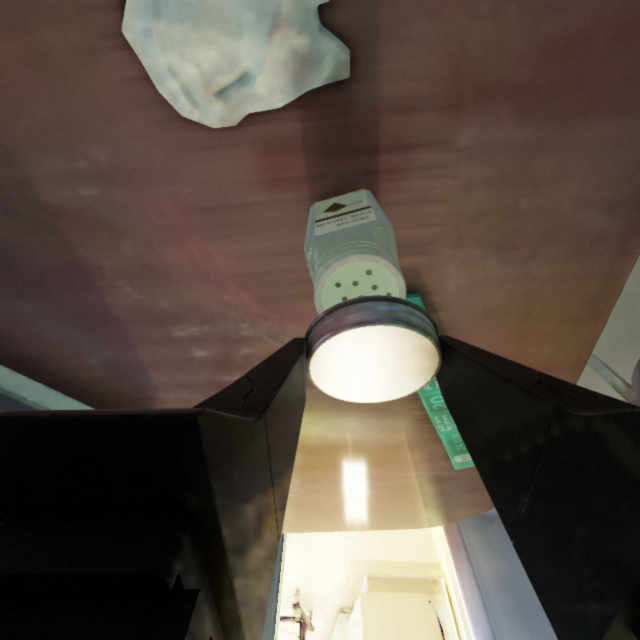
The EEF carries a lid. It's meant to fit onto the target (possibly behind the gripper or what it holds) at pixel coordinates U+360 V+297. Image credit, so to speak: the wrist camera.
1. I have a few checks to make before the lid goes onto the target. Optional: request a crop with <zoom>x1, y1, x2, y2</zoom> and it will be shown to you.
<zoom>250, 240, 470, 460</zoom>
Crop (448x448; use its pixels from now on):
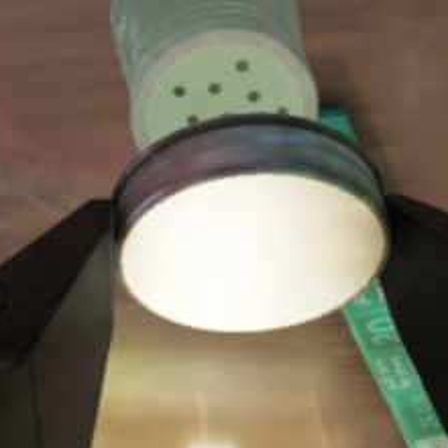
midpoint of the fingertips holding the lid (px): (229, 227)
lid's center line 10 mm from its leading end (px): (249, 260)
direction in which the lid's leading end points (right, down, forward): [0.02, -0.71, 0.70]
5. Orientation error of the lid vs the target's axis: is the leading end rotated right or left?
right
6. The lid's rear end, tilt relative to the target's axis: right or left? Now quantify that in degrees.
left, 3°
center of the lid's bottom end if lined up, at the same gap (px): (243, 208)
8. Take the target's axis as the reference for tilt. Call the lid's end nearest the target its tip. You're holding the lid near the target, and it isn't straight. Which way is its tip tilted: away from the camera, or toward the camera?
toward
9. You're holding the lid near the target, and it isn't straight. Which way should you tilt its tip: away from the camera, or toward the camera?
away
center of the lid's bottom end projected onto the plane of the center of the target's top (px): (225, 120)
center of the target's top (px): (225, 116)
